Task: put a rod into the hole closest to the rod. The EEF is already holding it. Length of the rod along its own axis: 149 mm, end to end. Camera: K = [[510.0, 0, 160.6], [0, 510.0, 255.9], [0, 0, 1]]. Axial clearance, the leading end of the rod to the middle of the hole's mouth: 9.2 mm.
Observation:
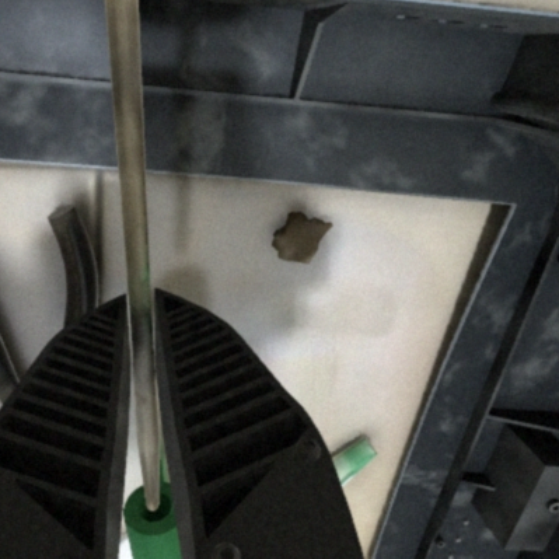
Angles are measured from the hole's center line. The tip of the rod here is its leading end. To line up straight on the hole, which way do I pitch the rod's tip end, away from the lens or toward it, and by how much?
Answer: Toward the lens, 15°

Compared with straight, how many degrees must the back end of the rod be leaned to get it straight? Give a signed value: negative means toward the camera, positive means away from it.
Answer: +15°

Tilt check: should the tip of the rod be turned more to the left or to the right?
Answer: right

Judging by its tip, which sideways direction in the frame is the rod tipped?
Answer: Left

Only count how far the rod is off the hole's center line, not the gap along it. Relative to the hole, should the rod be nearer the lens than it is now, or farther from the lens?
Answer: Farther

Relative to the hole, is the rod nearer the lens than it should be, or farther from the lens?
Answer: Nearer

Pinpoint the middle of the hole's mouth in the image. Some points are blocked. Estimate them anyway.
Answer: (155, 506)

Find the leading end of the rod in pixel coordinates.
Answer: (152, 504)

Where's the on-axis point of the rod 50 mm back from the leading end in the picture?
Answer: (146, 407)

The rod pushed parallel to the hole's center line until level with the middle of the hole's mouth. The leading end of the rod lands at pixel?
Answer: (156, 525)

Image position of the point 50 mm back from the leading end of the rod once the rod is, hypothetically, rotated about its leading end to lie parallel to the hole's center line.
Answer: (129, 375)
